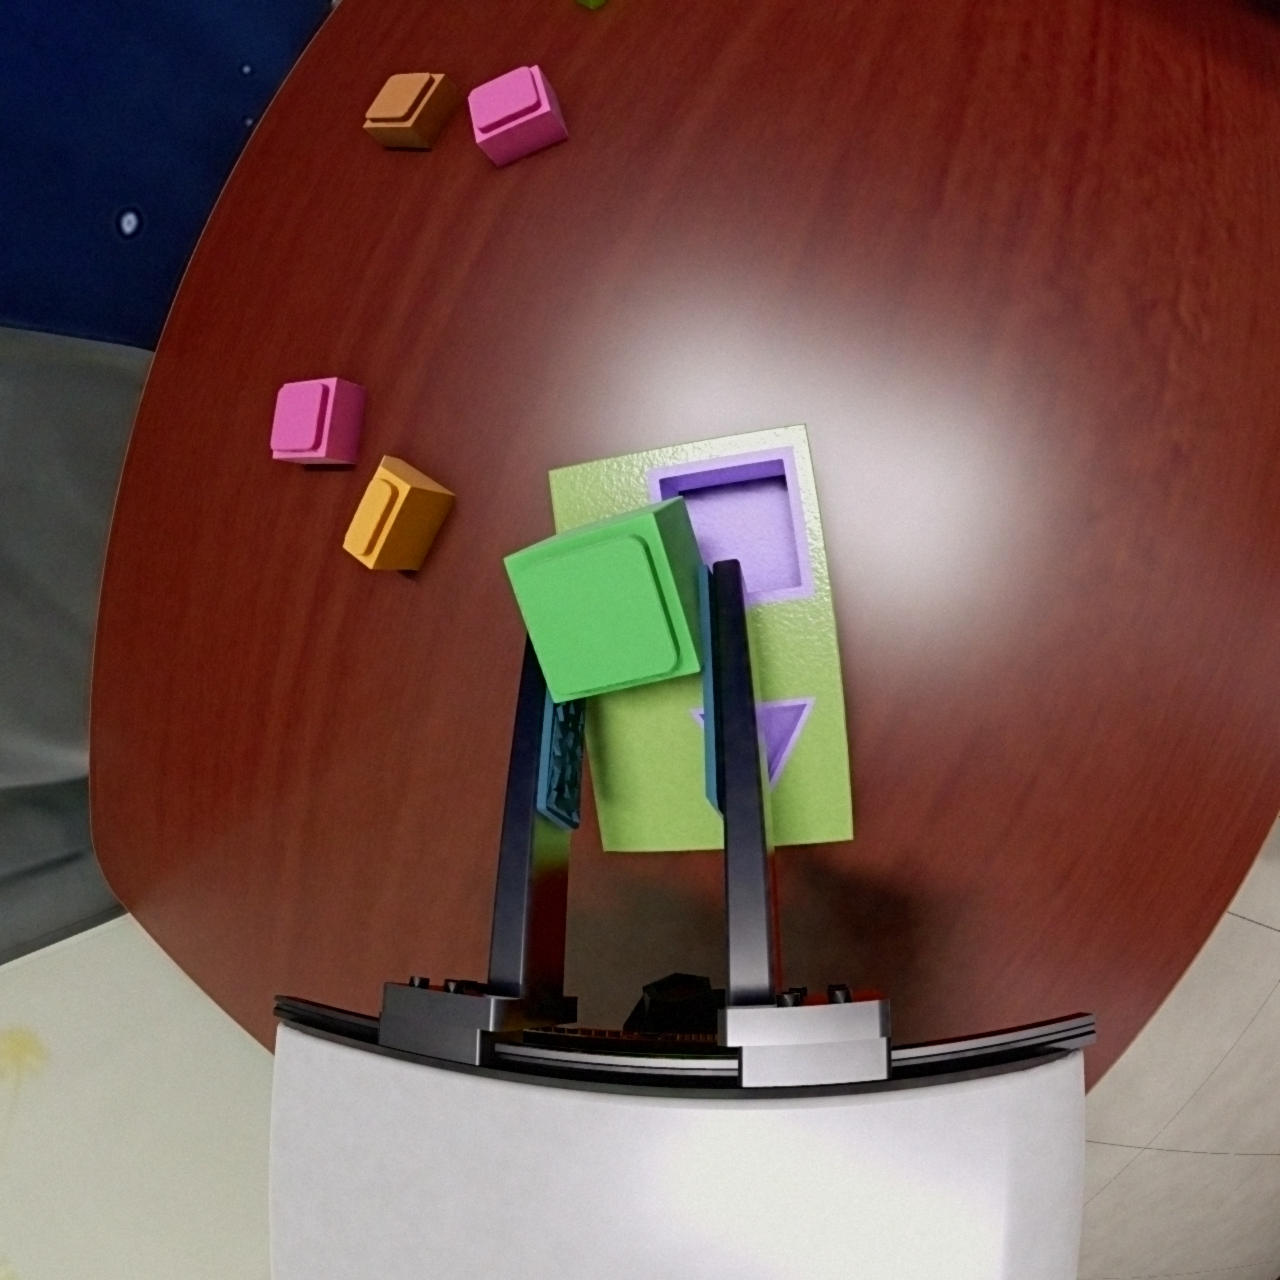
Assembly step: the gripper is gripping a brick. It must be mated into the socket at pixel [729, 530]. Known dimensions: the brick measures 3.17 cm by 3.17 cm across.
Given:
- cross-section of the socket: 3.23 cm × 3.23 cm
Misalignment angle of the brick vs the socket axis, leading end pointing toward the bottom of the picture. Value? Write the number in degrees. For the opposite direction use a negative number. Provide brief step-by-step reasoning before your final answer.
Leading end at (640, 573)
30 mm back along its center line: (610, 603)
If it were straight, that would be at (601, 572)
The difference has a component of 30.8 px toward the bottom of the picture
At about 4.89 px/mm, that's 30.8 / 4.89 = 6.3 mm
Its rear end leans asin(6.3 / 30) = 12° that way, so its leading end points toward the top of the picture
Final answer: -12
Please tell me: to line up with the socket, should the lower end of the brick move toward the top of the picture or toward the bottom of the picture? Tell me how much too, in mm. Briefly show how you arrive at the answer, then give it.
Leading end at (640, 573), socket at (729, 530)
Gap along the axis ≈ 5.8 mm
Pushed straight in, it lands at (646, 573)
Its miss has a component of 42.9 px toward the bottom of the picture
Scale that way ≈ 3.92 px/mm
Offset = 42.9 / 3.92 = 10.9 mm
Final answer: 10.9 mm up
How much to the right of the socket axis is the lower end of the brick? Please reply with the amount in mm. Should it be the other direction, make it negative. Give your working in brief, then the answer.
Leading end at (640, 573), socket at (729, 530)
Gap along the axis ≈ 5.8 mm
Pushed straight in, it lands at (646, 573)
Its miss has a component of 82.6 px left
Scale that way ≈ 3.86 px/mm
Offset = 82.6 / 3.86 = 21.4 mm
Final answer: -21.4
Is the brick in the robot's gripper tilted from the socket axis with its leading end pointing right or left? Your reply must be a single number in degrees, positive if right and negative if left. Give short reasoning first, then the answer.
Leading end at (640, 573)
30 mm back along its center line: (610, 603)
If it were straight, that would be at (601, 572)
The difference has a component of 7.6 px right
At about 4.64 px/mm, that's 7.6 / 4.64 = 1.6 mm
Its rear end leans asin(1.6 / 30) = 3° that way, so its leading end points left
Final answer: -3
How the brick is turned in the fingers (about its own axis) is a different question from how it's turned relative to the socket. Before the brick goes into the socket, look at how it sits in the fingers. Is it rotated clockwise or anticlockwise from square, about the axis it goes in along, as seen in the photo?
It's rotated anticlockwise from square.
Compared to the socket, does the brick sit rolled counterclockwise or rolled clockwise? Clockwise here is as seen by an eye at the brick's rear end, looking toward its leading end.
Counterclockwise
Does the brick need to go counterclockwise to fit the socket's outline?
No
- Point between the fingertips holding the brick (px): (642, 599)
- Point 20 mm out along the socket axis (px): (717, 523)
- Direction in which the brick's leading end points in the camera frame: [0.21, -0.30, 0.93]
